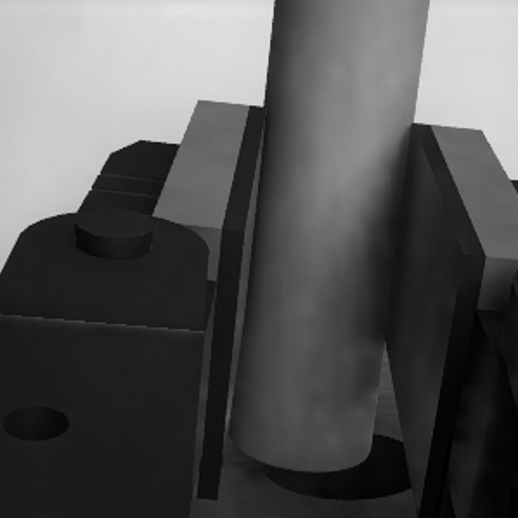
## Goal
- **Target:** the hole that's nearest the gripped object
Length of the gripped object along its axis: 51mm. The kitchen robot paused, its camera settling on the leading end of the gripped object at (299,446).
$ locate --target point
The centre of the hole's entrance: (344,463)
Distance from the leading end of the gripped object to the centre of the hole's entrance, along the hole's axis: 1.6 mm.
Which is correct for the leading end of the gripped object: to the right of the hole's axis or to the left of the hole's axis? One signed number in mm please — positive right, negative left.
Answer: -5

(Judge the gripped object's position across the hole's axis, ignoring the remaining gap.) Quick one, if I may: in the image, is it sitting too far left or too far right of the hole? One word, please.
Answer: left

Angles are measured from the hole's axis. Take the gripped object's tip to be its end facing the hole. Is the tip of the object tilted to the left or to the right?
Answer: The tip is tilted to the left.

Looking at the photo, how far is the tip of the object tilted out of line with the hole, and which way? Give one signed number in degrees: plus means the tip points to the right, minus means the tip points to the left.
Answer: -7°
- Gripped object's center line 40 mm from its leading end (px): (343,68)
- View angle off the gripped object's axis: 67°
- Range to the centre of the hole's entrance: 12.6 cm
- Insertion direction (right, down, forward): [0.01, 0.98, 0.19]
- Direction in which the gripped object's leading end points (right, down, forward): [-0.11, 0.97, 0.20]
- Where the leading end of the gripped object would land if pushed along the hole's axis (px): (299,460)
